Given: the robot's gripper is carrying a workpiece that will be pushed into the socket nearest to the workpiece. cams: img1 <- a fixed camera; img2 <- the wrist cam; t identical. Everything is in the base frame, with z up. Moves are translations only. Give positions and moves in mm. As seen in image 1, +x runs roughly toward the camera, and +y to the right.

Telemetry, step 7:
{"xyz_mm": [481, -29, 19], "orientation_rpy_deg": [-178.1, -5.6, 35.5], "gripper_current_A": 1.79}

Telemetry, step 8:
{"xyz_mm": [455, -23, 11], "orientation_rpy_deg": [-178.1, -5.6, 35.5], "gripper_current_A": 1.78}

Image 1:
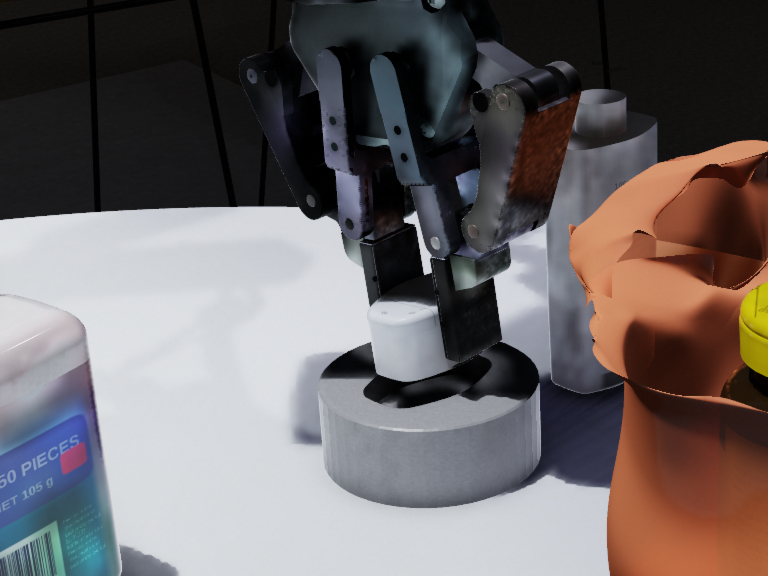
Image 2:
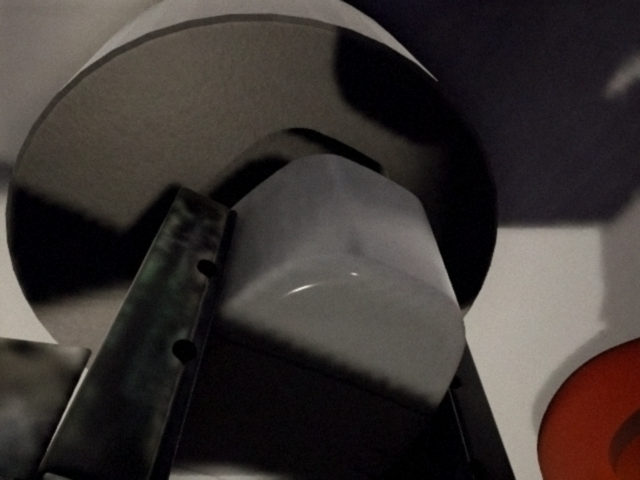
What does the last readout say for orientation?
[-178.1, -5.6, 35.5]

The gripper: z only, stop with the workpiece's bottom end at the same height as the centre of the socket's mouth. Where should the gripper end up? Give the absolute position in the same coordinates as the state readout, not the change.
[455, -23, 2]

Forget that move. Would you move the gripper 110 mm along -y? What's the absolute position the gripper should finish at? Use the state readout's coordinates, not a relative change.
[455, -133, 11]

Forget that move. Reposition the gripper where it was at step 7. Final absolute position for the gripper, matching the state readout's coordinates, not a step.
[481, -29, 19]
